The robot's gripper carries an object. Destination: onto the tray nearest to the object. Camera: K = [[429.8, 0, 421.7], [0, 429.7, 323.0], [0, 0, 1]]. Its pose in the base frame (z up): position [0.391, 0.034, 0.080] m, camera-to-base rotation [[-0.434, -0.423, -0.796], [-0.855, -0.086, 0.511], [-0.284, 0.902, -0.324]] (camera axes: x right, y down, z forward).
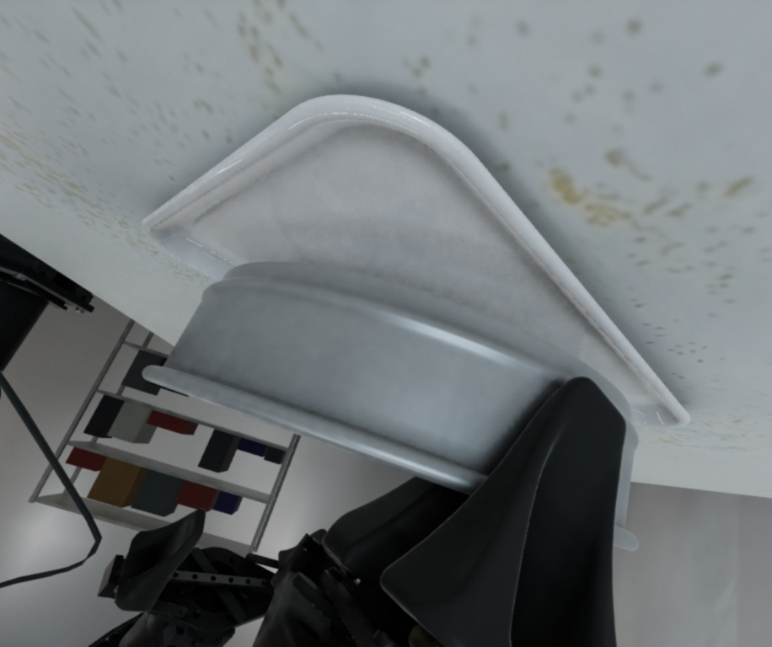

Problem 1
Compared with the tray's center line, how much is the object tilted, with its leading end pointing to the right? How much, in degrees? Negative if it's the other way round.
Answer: +1.8
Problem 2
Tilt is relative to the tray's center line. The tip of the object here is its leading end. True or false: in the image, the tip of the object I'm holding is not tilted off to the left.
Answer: True
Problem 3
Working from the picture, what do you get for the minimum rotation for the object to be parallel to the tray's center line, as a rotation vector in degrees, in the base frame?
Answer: [2, -1, 0]
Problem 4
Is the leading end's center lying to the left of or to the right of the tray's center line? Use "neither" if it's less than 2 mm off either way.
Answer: left
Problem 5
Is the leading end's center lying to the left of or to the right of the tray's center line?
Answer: left
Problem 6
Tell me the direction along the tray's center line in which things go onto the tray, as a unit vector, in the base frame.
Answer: [0.00, 0.00, -1.00]
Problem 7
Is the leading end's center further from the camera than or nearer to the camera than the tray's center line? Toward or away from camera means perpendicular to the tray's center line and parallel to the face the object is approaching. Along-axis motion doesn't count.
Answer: nearer
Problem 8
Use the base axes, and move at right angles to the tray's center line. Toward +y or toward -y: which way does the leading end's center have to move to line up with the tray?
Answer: +y
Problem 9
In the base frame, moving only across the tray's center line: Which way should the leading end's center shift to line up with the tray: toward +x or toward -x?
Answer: -x
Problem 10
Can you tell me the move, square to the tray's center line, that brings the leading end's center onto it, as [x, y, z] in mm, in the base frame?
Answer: [-11.6, 2.9, 0.0]
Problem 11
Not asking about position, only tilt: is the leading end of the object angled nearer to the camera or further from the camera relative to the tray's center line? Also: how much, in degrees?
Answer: 0.5° nearer
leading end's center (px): (418, 366)
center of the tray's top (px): (433, 341)
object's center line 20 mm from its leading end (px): (405, 404)
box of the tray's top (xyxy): [125, 48, 702, 435]
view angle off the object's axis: 77.1°
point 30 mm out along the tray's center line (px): (416, 395)
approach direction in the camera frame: [0.28, -0.90, 0.32]
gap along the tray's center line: 18.0 mm
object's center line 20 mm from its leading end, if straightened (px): (406, 405)
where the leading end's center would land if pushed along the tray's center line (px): (428, 333)
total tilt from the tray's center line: 1.8°
